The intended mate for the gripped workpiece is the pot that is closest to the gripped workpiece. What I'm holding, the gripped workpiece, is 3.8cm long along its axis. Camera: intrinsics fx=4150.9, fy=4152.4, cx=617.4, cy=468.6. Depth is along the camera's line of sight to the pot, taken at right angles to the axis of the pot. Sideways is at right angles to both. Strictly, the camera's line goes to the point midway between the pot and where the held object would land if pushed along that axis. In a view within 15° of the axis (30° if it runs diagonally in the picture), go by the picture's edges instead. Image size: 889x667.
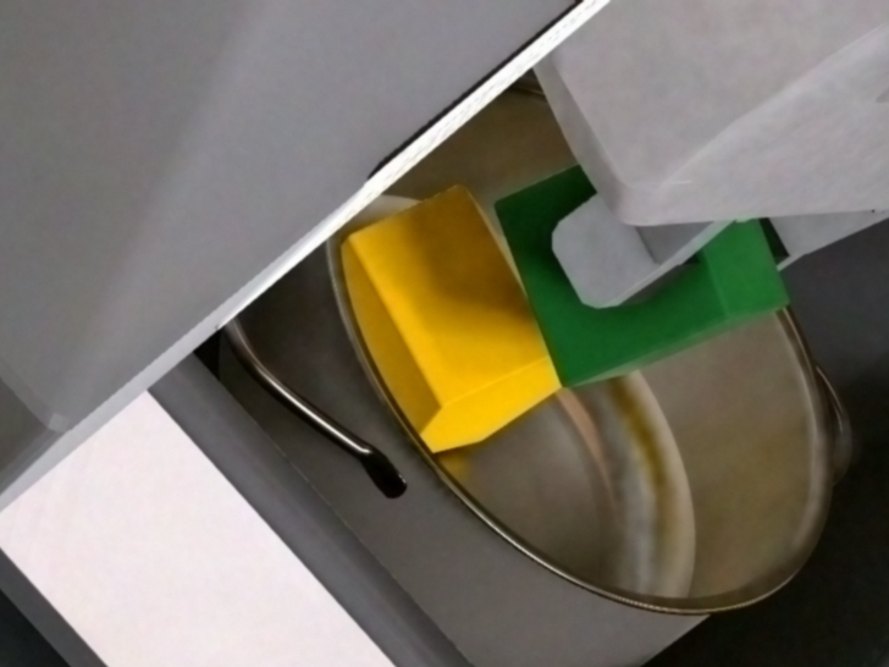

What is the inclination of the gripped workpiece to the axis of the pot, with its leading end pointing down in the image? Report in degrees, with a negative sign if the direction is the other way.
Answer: -15
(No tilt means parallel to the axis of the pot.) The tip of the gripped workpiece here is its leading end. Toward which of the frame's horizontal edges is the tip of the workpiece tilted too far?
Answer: Toward the top edge
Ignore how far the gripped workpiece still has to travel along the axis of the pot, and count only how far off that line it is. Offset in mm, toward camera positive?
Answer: 13.9 mm
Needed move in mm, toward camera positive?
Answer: -13.9 mm
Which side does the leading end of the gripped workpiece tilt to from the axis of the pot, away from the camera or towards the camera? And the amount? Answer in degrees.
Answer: 7 degrees towards
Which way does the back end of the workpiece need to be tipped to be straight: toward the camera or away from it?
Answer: The back end needs to be tipped toward the camera.
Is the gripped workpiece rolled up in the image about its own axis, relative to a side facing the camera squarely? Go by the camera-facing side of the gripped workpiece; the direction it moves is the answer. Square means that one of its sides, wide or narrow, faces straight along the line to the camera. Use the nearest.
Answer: Yes
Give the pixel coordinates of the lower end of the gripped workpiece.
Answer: (559, 289)
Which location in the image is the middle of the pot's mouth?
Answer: (589, 332)
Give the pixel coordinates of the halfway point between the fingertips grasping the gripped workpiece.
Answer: (635, 272)
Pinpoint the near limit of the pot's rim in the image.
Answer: (442, 461)
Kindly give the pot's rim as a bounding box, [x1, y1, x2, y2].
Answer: [341, 82, 820, 597]
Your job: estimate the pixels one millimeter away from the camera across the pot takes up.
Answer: 3.2
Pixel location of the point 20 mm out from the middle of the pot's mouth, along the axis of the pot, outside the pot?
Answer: (653, 278)
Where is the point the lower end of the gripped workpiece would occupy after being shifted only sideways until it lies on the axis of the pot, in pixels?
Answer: (627, 300)
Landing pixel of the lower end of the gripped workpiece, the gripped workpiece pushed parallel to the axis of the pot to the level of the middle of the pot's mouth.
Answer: (521, 323)
